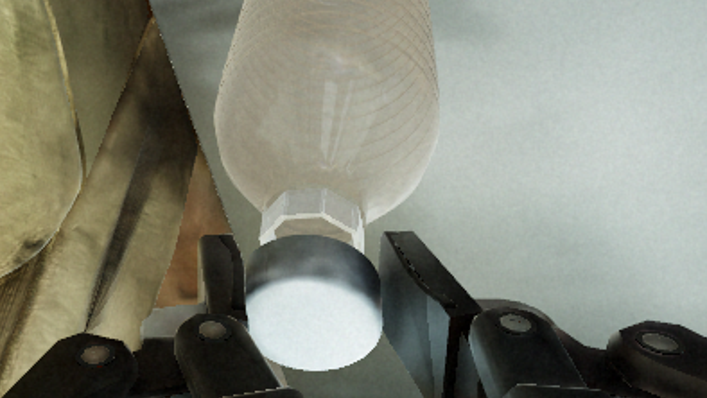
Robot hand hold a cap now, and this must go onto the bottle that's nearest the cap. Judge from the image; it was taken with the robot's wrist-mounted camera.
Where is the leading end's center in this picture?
[309, 283]
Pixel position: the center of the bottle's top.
[311, 250]
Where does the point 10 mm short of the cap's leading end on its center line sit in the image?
[307, 317]
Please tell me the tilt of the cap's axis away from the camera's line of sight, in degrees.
46
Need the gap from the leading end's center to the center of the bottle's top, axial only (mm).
13.4
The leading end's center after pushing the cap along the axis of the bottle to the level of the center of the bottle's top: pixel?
[312, 241]
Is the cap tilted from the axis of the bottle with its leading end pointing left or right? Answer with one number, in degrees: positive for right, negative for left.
-1
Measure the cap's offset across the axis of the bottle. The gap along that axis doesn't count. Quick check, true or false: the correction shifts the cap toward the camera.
False
